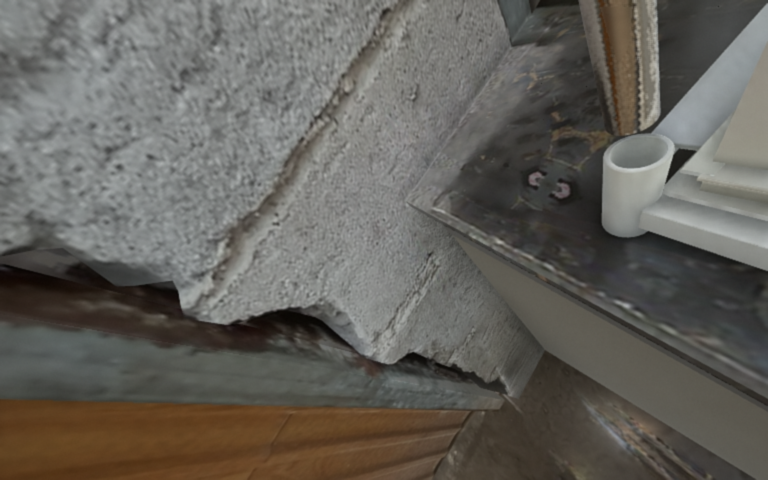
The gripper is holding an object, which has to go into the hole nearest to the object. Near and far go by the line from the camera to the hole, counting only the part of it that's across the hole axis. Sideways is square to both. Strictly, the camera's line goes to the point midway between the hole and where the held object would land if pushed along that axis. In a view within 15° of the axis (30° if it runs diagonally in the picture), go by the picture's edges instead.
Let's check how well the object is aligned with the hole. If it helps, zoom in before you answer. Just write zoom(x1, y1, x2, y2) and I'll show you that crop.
zoom(530, 0, 750, 220)
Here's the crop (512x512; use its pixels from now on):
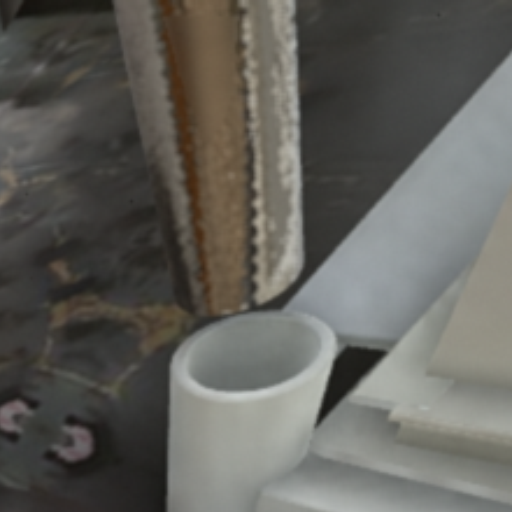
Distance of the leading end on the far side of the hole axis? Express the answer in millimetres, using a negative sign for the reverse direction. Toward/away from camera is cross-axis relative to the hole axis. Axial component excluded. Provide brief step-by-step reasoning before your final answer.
Leading end at (235, 279), hole at (248, 353)
Gap along the axis ≈ 9.2 mm
Pushed straight in, it lands at (230, 320)
Its miss has a component of 36.1 px away from the camera
Scale that way ≈ 4.34 px/mm
Offset = 36.1 / 4.34 = 8.3 mm
Answer: 8.3
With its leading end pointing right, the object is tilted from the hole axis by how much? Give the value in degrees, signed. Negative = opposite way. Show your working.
Leading end at (235, 279)
30 mm back along its center line: (215, 117)
If it were straight, that would be at (255, 101)
The difference has a component of 41.4 px left
At about 10.6 px/mm, that's 41.4 / 10.6 = 3.9 mm
Its top leans asin(3.9 / 30) = 7° that way, so its leading end points right
Answer: 7
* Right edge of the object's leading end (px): (303, 263)
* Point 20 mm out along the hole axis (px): (263, 257)
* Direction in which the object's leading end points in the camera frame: [0.66, 0.48, 0.58]
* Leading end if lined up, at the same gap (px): (254, 312)
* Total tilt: 8°
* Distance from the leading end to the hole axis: 8.8 mm
